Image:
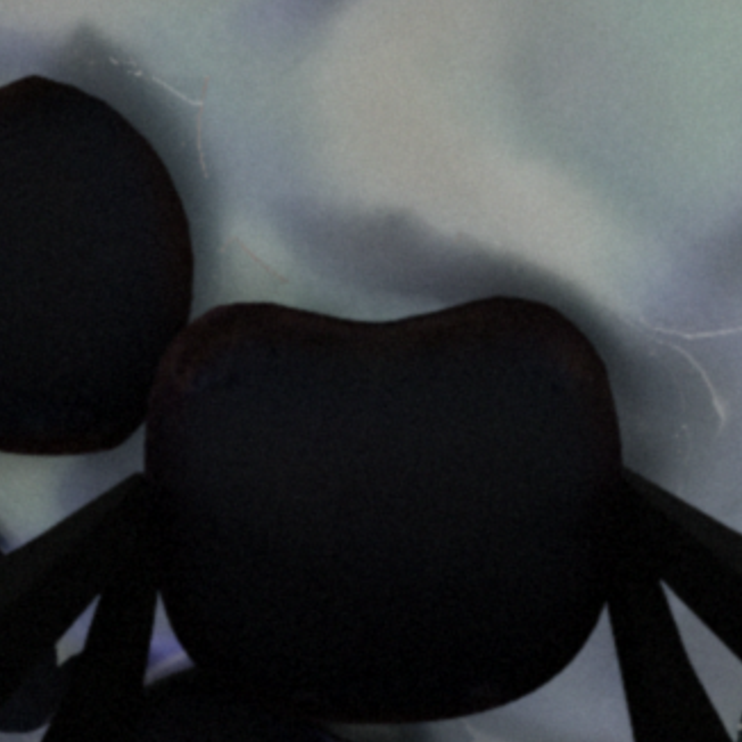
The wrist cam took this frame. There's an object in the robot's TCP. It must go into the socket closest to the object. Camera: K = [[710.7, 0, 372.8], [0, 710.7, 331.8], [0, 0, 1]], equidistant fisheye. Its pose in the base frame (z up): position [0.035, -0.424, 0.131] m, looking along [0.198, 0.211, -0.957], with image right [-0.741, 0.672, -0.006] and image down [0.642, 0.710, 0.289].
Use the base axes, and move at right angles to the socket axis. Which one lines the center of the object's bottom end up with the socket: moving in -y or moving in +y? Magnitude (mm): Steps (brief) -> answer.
Move right ≈ 13.9 mm, along [-0.82, 0.58, 0.00]
Move away from the camera ≈ 13.9 mm, along [0.58, 0.82, 0.00]
y: 13.9 × 0.58 + 13.9 × 0.82 = 19.5 mm
Final answer: +y, 19.5 mm
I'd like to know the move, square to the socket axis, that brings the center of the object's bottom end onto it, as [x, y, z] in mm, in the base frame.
[-3.3, 19.3, 0.0]
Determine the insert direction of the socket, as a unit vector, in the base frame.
[0.00, 0.00, -1.00]
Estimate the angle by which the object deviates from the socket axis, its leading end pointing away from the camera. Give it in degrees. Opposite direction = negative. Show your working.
If it were straight, the object would be seen about 32° from end-on
It's seen about 23° from end-on
Its tail end leans 32 - 23 = 9° toward the camera, so its leading end points away from the camera
Final answer: 9
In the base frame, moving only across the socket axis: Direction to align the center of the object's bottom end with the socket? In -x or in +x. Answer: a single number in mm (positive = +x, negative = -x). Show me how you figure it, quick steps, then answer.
Move right ≈ 13.9 mm, along [-0.82, 0.58, 0.00]
Move away from the camera ≈ 13.9 mm, along [0.58, 0.82, 0.00]
x: 13.9 × -0.82 + 13.9 × 0.58 = -3.3 mm
Final answer: -3.3
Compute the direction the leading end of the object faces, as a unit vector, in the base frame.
[0.09, 0.13, -0.99]
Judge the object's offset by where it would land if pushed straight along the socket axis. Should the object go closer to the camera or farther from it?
Farther
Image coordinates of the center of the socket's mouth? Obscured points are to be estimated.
(457, 515)
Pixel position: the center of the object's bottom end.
(379, 521)
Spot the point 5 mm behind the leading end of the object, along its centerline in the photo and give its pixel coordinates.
(378, 533)
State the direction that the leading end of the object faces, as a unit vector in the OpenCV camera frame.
[0.02, -0.14, 0.99]
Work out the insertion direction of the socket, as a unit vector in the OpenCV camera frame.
[0.01, -0.29, 0.96]
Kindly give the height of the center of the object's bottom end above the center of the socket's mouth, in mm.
21.1 mm
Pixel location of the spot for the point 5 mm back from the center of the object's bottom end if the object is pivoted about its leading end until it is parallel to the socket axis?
(379, 538)
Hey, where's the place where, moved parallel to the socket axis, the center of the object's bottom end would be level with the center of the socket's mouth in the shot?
(379, 461)
